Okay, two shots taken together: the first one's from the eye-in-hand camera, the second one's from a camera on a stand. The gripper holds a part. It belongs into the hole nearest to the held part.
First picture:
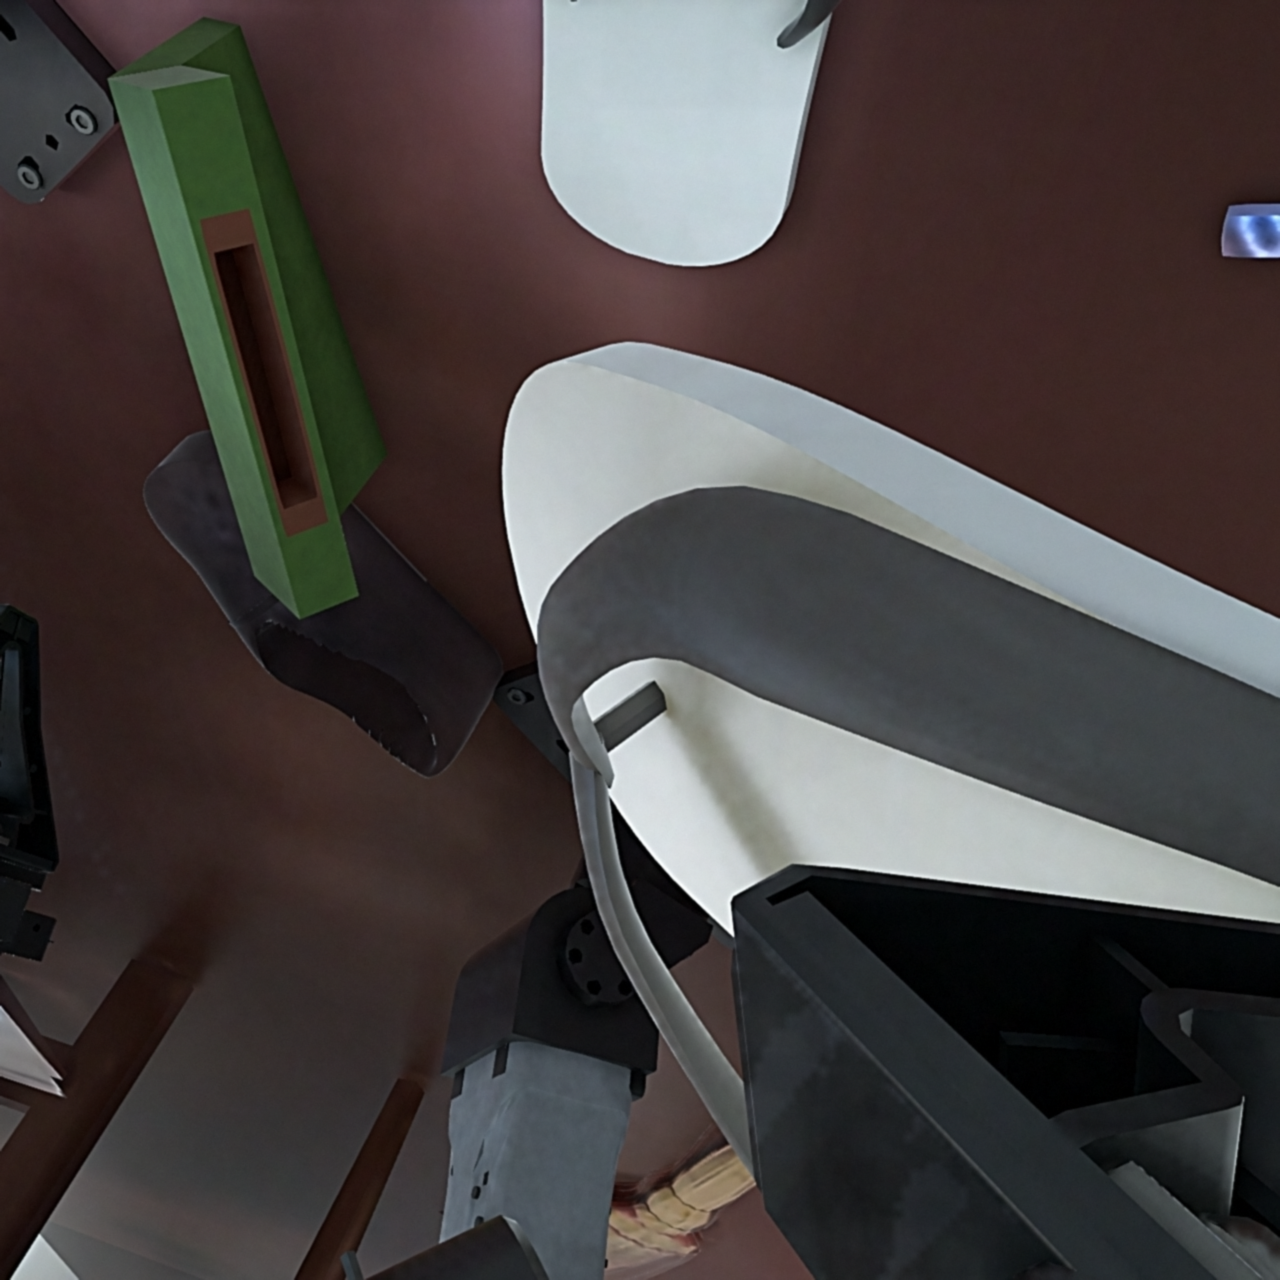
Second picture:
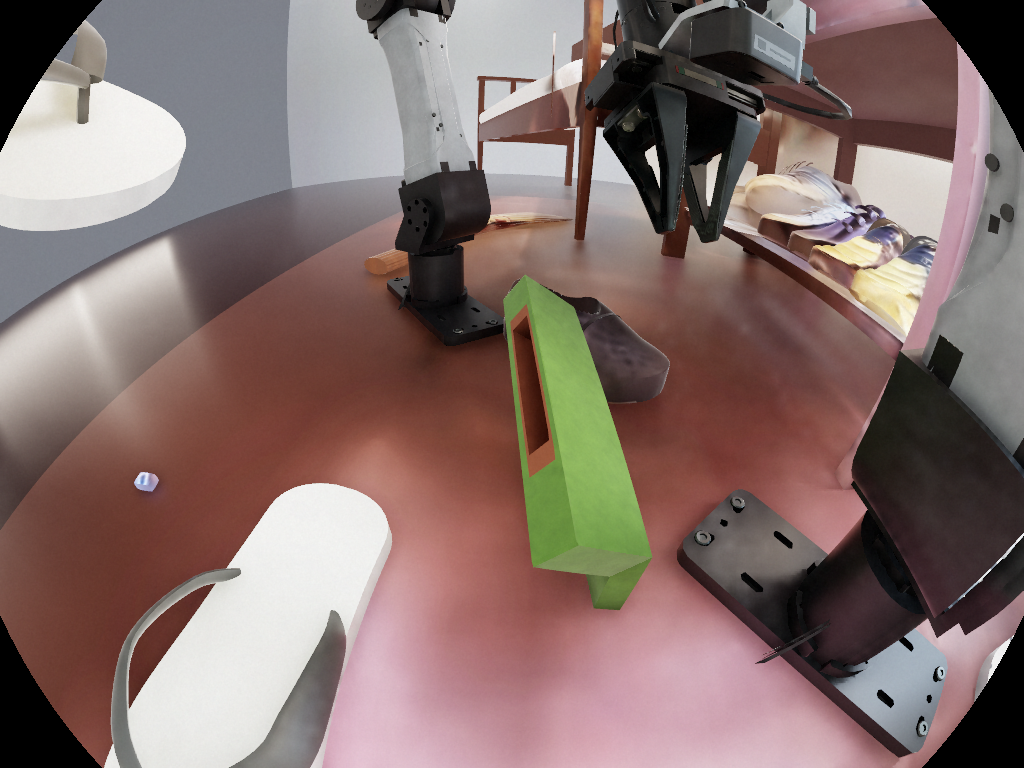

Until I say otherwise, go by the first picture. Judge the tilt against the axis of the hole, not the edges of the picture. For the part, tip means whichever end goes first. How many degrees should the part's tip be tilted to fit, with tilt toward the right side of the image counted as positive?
-5°

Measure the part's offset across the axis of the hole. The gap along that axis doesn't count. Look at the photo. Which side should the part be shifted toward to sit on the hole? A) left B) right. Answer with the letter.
B

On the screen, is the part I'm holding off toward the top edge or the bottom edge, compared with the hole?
top

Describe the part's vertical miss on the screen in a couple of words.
Too far up

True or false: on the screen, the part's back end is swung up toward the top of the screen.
True
